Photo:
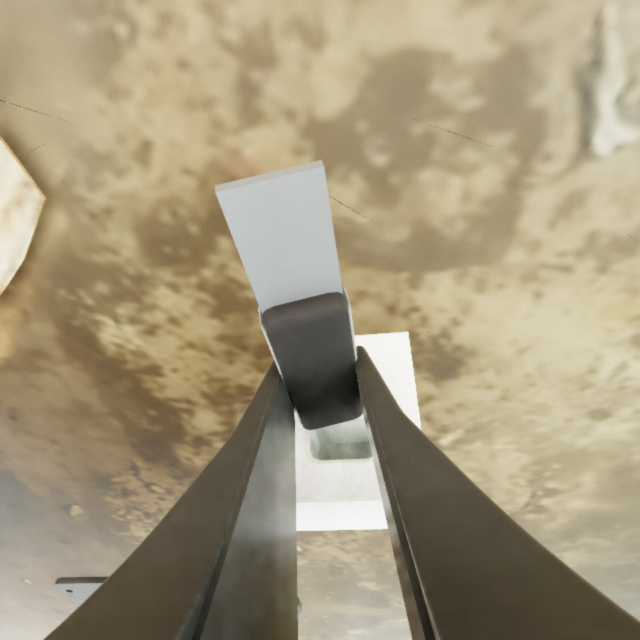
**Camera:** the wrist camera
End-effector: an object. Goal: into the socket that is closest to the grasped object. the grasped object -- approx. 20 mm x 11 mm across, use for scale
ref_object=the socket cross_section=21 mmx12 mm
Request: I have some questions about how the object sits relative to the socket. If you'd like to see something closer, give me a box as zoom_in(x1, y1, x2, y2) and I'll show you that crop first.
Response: zoom_in(220, 270, 460, 510)
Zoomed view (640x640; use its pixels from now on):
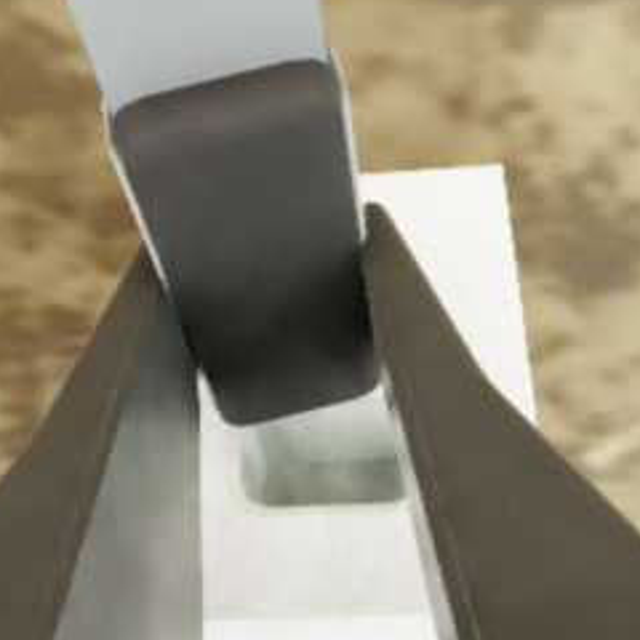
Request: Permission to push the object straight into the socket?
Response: No. Twist the object 12.2° clockwise, as seen from its tail end. Shift the object 2 mm right and 8 mm to the near side. Then guide it straight in.
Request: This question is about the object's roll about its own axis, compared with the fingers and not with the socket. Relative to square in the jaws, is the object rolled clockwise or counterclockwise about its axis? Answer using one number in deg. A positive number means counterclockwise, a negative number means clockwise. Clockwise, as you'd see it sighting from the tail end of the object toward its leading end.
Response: 6.8
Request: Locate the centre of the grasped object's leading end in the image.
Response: [297, 380]
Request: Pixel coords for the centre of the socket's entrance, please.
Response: [330, 454]
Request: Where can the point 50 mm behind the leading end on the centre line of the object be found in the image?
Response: [227, 115]
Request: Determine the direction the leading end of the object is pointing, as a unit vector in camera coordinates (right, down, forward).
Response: [0.14, 0.61, 0.78]
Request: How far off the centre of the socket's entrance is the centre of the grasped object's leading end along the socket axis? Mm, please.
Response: 5 mm
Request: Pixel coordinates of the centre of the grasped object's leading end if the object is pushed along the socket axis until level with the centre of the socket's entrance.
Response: [301, 397]
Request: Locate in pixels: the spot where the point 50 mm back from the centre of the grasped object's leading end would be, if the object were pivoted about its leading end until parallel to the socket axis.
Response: [224, 113]
